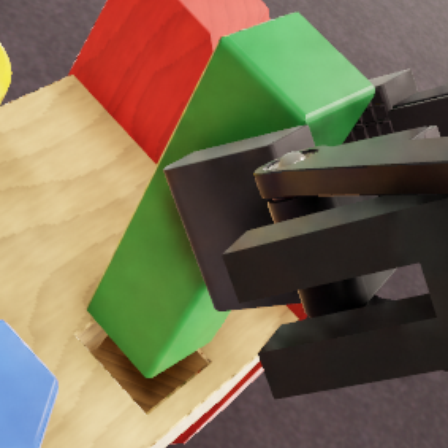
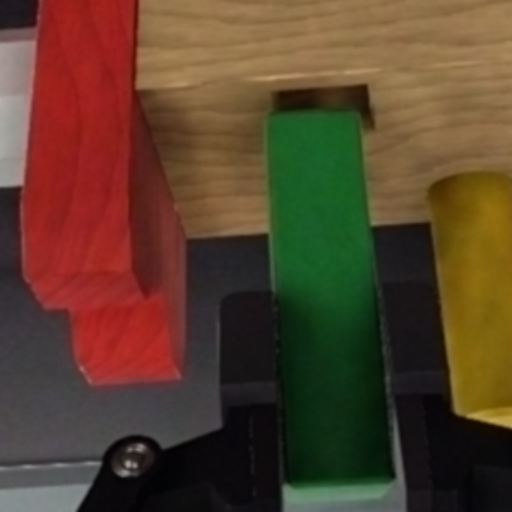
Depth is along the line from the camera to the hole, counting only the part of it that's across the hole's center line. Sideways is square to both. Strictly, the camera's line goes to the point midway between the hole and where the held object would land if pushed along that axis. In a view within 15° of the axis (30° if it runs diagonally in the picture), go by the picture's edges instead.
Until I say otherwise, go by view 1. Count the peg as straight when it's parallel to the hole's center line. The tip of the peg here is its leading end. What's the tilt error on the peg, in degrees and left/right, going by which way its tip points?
5.9° right

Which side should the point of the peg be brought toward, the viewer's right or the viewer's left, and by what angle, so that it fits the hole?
The viewer's left, 5.9°

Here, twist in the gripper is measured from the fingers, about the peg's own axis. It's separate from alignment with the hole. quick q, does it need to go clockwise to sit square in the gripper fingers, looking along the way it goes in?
no

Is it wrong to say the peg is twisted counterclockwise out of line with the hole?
Yes

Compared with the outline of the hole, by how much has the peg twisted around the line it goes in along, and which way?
Clockwise, 5.4°.

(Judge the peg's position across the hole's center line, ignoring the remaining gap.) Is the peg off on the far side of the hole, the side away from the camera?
Yes
